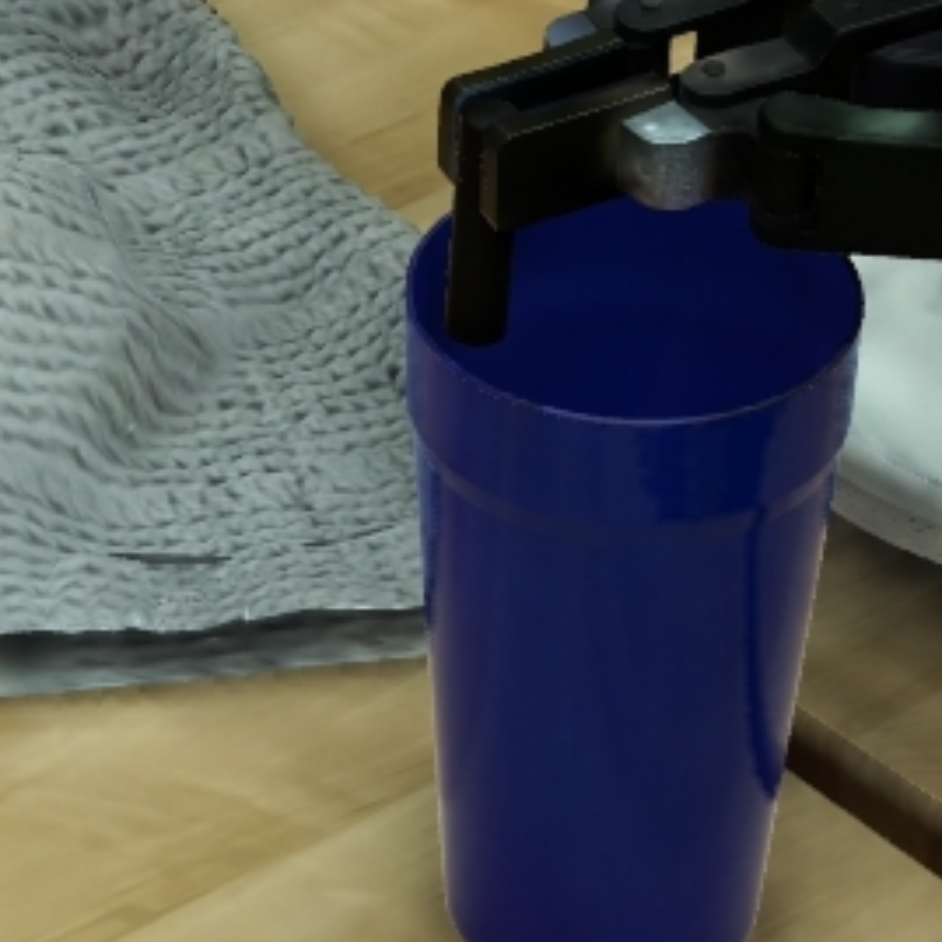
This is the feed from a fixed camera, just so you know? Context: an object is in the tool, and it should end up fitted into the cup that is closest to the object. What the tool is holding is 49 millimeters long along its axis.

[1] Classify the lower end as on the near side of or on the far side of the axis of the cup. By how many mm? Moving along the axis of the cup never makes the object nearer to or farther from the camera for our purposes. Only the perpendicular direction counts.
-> Near side, 15.9 mm
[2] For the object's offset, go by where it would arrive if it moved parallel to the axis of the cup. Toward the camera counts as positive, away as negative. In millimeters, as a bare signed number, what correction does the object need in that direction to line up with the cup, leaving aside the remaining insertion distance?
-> -15.9
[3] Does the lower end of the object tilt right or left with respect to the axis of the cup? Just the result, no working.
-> Left
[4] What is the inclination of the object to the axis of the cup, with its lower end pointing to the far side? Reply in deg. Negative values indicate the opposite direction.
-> 0
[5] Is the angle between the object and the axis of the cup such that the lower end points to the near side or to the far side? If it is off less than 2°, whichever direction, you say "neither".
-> neither
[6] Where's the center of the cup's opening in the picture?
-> (634, 290)
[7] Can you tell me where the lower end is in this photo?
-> (475, 328)
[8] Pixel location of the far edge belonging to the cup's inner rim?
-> (638, 167)
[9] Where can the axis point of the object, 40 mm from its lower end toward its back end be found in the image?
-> (488, 151)
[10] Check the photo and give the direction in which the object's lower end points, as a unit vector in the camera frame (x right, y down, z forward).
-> [-0.02, 0.79, 0.61]
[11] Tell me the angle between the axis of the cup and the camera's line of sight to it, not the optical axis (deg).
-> 56°
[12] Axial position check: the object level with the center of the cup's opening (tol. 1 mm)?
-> Yes
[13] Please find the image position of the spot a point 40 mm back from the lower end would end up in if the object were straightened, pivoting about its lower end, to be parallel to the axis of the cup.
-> (482, 150)
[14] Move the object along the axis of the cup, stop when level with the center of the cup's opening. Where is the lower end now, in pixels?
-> (475, 331)
